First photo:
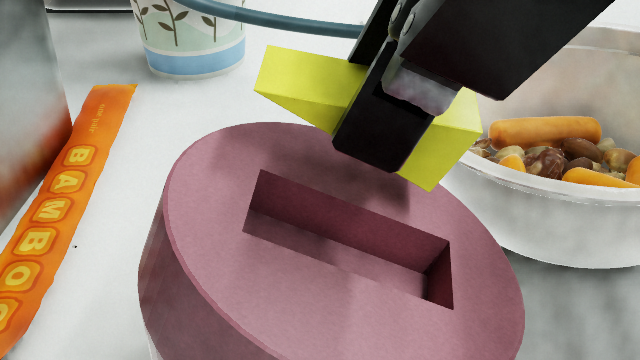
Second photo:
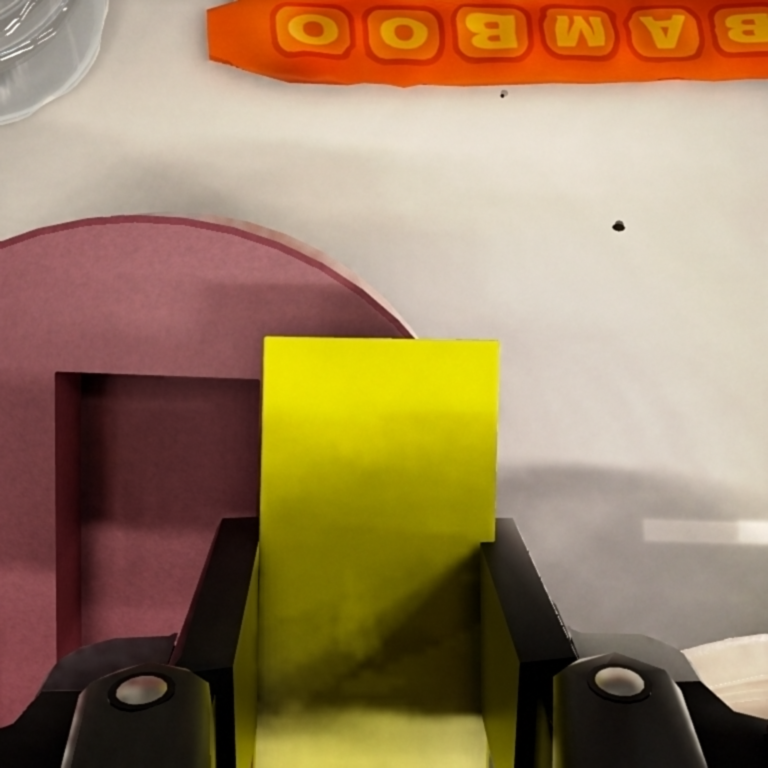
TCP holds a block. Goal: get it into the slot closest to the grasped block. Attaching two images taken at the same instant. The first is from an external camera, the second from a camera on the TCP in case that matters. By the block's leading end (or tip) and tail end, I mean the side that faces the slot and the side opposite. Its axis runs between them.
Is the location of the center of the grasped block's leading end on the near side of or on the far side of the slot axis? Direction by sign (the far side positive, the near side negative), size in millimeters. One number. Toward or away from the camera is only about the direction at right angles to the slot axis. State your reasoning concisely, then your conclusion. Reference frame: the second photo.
The second photo: leading end at (372, 542), slot at (155, 566)
The first photo: leading end at (346, 118), slot at (353, 236)
Let g be the gap along the axis, d the offset away from the second photo's camera, and s the offset to the right in the second photo
s ≈ 30.9 mm
In the second photo it looks -13.8 mm out along the axis: 0.42 g + 0.88 d - 0.22 s = -13.8
In the first photo it looks 30.7 mm out along the axis: 0.81 g + 0.06 d + 0.58 s = 30.7
Solving: g = 17.0 mm, d = -16.1 mm
So: -16.1

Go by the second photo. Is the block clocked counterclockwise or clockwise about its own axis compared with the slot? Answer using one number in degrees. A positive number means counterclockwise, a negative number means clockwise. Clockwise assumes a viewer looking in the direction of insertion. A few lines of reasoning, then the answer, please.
Across its leading end, its midline runs from (264, 542) to (479, 543)
Matched to the slot, that would run from (265, 539) to (478, 546)
So it's rolled about 2° counterclockwise
So: 2

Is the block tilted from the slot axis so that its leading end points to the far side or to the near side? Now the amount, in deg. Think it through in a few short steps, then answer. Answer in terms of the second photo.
If it were straight, the block would be seen about 22° from end-on
It's seen about 33° from end-on
Its tail end leans 33 - 22 = 11° to the far side, so its leading end points to the near side
So: Near side, 11°

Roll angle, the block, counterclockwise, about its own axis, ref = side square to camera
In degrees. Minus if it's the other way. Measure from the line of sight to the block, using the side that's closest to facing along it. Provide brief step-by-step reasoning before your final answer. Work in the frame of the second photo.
Across its leading end, its midline runs from (264, 542) to (479, 543)
Square to the camera, that would run from (265, 552) to (479, 533)
So it's rolled about 6° clockwise
So: -6

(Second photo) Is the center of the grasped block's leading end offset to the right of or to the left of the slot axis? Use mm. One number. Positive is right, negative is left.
30.9

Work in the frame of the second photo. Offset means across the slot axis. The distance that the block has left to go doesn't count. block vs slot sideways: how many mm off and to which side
30.9 mm, right

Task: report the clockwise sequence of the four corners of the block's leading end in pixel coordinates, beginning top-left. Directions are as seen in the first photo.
(266, 45), (425, 141), (429, 193), (251, 90)

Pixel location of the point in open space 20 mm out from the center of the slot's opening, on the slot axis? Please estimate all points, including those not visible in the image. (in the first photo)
(381, 183)

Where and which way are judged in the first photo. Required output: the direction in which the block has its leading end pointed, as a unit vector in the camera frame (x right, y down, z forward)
[-0.53, 0.68, 0.51]

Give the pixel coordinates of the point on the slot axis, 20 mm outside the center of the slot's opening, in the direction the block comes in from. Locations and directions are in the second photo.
(128, 625)

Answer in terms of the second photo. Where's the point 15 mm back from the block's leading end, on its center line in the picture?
(378, 608)

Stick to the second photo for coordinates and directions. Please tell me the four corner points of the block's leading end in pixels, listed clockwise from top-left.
(263, 333), (499, 339), (462, 714), (265, 715)

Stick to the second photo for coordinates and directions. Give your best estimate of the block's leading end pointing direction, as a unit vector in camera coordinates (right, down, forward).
[-0.06, -0.38, 0.92]

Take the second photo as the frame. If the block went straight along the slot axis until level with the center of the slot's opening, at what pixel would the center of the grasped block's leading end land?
(367, 502)

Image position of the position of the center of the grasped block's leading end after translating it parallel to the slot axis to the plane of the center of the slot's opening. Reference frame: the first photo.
(325, 160)

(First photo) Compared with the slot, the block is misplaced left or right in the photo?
Left

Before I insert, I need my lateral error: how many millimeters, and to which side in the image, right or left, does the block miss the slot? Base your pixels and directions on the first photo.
17.5 mm, left
